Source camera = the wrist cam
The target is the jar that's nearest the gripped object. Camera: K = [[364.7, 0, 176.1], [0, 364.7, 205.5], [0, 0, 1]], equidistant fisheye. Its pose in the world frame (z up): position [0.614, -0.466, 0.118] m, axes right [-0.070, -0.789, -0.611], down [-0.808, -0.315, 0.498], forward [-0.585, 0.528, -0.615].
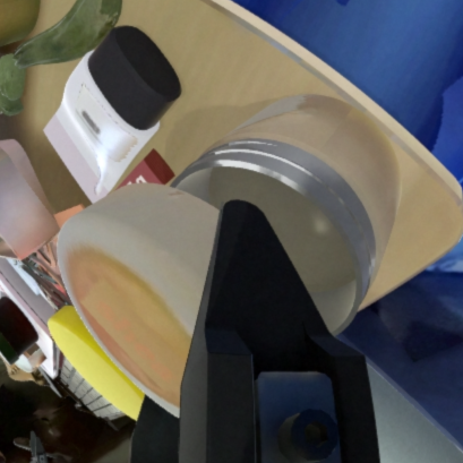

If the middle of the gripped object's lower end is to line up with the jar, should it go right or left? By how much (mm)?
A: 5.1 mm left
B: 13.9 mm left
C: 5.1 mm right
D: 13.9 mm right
C
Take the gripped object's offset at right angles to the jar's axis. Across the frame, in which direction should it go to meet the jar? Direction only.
right
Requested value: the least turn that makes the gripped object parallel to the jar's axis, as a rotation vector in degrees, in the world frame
[2, -2, 0]
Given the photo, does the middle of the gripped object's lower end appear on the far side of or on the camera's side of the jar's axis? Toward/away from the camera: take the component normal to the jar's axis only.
Far side
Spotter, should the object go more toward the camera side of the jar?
Yes
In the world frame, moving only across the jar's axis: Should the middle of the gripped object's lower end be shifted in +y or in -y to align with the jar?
-y
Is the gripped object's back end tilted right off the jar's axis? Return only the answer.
No
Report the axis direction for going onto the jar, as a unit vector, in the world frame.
[0.00, 0.00, -1.00]
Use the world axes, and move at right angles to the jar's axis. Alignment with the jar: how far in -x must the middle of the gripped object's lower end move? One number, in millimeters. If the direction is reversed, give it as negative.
-3.4
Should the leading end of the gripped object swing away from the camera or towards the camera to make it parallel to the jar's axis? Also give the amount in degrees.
Towards, 1 degree
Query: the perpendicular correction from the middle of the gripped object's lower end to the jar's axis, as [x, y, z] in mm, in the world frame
[3.4, -7.2, 0.0]
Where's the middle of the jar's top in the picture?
(250,266)
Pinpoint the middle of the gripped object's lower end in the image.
(189,306)
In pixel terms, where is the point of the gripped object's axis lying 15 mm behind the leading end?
(149,344)
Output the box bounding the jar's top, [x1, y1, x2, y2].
[161, 160, 361, 345]
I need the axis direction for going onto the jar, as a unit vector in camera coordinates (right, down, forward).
[0.61, -0.50, 0.62]
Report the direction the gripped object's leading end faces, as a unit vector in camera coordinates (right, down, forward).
[0.65, -0.46, 0.61]
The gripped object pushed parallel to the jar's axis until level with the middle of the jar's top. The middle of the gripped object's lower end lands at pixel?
(227,264)
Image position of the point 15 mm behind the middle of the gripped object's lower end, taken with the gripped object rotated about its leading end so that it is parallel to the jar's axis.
(151,346)
